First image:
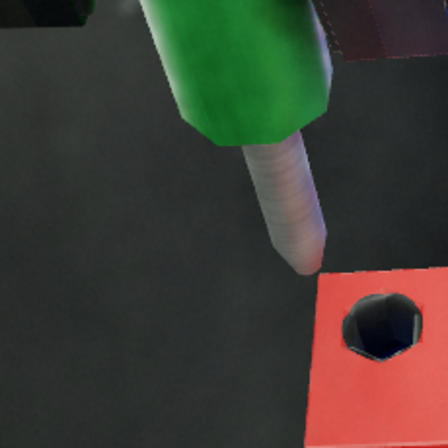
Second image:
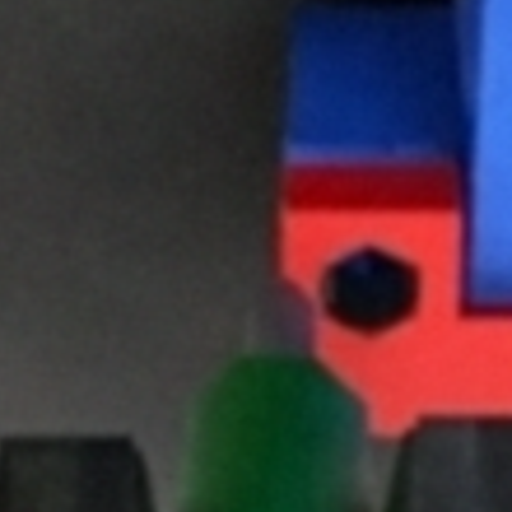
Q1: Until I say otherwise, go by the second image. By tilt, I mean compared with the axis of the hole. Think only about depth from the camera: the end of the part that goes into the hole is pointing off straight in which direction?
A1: Away from the camera

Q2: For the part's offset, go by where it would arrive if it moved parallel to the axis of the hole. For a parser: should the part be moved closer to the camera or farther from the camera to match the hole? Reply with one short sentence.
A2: It should be moved farther from the camera.

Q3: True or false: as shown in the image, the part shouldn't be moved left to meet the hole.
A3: True

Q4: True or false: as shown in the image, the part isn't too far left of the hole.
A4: False

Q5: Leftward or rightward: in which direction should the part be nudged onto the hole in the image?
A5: Rightward
